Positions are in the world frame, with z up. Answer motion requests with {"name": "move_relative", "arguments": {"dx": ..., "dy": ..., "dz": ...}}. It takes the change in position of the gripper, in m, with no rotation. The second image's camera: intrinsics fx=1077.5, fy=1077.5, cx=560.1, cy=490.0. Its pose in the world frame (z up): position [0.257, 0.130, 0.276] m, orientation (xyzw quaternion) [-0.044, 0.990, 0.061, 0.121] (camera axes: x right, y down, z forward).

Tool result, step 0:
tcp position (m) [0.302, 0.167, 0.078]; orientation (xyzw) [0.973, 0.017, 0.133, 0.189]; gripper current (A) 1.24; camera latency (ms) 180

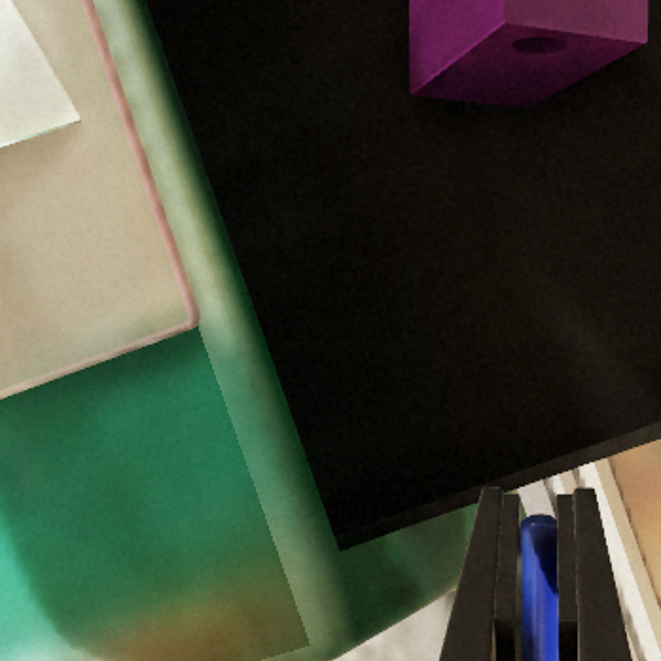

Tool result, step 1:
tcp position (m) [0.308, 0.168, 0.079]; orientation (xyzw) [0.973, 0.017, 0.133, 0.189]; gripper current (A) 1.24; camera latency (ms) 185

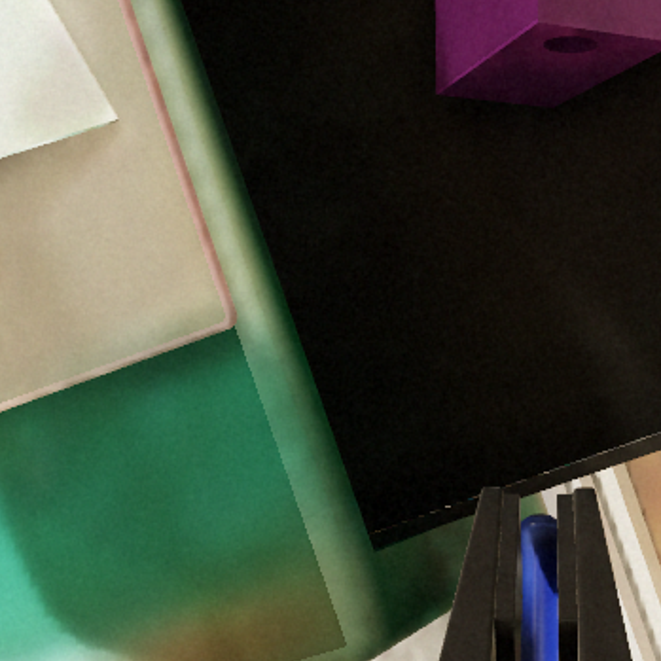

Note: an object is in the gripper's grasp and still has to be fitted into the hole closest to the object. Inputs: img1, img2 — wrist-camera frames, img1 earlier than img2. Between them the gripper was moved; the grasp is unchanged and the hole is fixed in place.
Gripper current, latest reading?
1.24 A

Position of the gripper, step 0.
[0.302, 0.167, 0.078]
